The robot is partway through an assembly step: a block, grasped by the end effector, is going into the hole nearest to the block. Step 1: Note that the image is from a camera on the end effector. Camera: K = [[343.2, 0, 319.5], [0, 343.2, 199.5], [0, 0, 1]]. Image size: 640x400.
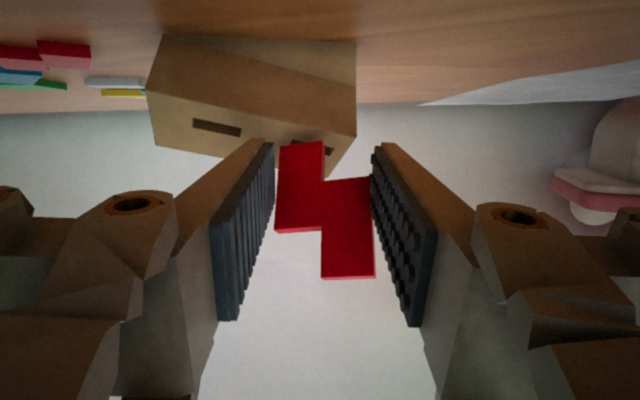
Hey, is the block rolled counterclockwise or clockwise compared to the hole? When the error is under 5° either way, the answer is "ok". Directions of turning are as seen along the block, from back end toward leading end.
Counterclockwise

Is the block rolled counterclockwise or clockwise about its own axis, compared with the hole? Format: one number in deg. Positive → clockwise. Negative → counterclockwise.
-33

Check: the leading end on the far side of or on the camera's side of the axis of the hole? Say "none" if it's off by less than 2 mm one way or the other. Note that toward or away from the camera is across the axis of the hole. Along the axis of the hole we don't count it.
Camera's side

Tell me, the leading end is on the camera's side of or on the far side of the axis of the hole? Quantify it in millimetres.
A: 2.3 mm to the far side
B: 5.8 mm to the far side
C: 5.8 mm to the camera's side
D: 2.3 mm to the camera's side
C

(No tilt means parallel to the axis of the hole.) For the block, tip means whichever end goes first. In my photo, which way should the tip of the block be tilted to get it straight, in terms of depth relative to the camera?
Away from the camera

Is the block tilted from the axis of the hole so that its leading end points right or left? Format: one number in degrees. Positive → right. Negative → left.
-1

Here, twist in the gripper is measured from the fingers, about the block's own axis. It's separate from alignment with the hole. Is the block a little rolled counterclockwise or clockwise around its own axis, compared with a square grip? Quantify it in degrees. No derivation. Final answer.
17° counterclockwise
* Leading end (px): (302, 146)
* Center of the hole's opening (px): (311, 147)
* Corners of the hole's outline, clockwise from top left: (292, 139), (335, 148), (329, 156), (288, 147)
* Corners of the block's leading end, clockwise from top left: (279, 145), (321, 140), (325, 147), (284, 152)
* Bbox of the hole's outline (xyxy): [288, 139, 335, 156]
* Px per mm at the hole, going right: 2.8
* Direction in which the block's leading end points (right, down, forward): [0.02, -0.91, 0.41]
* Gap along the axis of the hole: 3.7 mm
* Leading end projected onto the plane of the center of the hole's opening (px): (303, 137)
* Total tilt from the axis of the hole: 2°
